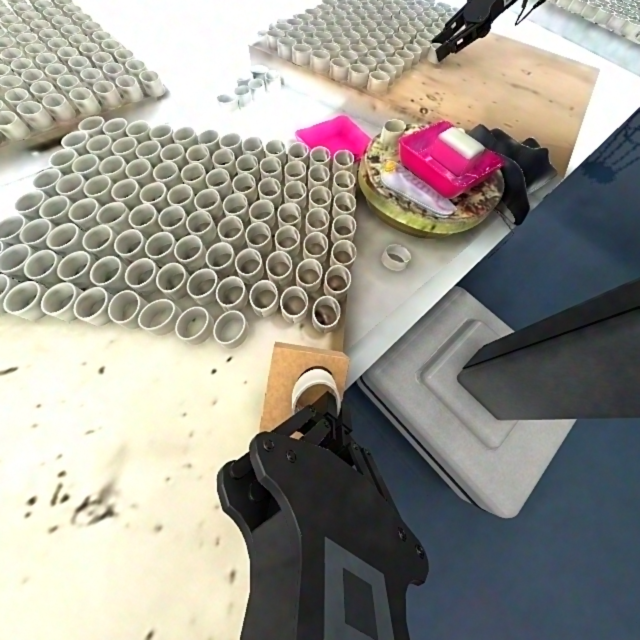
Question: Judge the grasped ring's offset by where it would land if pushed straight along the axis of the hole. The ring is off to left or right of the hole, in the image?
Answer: Left
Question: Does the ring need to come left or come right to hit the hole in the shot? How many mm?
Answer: Right, 1.2 mm
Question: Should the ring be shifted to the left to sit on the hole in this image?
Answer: No
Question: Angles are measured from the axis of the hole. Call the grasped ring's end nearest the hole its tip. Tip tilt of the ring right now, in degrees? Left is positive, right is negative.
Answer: -4.1°
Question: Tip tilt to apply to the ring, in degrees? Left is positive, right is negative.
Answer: +4.1°
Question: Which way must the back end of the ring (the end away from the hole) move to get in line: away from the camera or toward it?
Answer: Toward it
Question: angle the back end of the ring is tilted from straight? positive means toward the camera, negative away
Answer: -7.5°
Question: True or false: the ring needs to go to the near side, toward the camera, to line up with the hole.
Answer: False
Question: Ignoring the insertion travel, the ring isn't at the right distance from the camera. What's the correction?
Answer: Move it farther from the camera.
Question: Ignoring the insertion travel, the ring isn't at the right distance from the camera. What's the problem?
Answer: It's too close to the camera.
